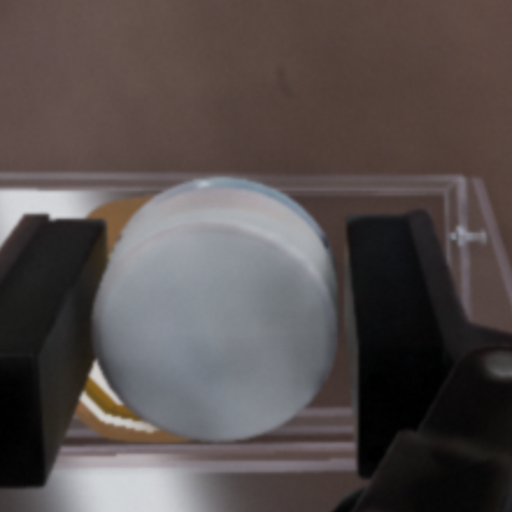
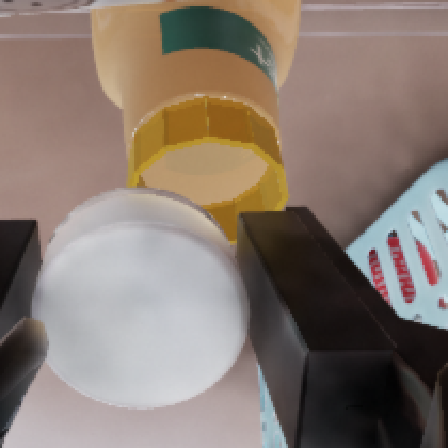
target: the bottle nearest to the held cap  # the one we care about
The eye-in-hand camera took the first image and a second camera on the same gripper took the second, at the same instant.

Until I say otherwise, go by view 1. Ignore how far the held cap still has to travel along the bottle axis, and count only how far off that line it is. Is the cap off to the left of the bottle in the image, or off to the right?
It's off to the right.
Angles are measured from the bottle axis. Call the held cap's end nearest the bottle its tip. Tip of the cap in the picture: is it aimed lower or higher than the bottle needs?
higher
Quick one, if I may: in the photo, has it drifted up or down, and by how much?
Up, 9.3 mm
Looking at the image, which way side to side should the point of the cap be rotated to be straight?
Left
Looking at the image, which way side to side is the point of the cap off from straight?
Right
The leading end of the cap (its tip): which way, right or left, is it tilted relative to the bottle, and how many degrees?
Right, 2.3°
